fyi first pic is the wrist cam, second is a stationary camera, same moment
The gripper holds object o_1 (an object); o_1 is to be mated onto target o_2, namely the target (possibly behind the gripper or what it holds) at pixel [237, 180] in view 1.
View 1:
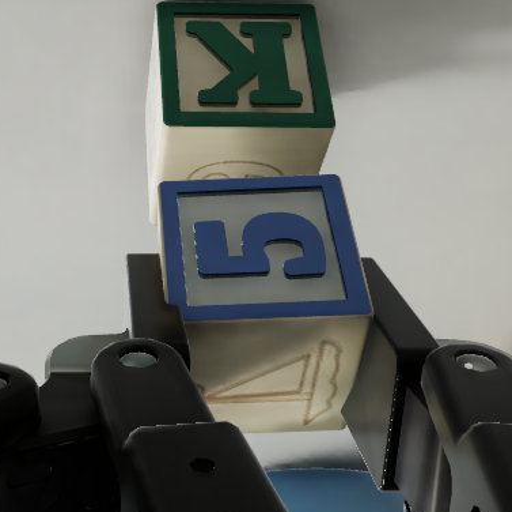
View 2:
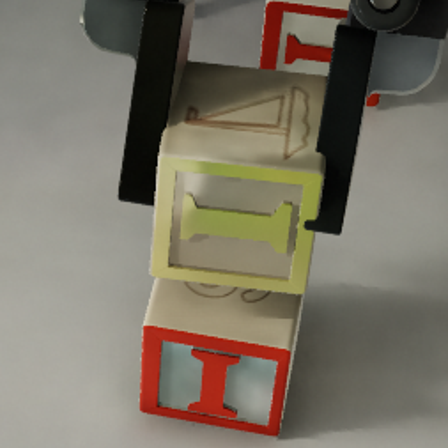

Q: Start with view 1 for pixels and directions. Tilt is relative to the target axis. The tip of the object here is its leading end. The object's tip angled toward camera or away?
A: away

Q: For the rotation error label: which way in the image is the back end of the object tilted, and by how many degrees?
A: Right, 2°

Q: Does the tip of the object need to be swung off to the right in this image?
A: Yes.

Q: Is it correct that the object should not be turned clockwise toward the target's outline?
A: No

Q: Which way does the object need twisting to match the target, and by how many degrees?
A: Clockwise, 4°

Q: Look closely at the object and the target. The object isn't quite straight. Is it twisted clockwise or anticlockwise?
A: anticlockwise

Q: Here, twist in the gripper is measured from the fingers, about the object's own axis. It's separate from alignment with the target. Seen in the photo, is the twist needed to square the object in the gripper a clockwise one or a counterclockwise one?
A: It's a clockwise twist.

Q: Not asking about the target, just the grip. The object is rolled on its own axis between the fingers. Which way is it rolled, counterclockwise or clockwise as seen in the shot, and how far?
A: Counterclockwise, 4°
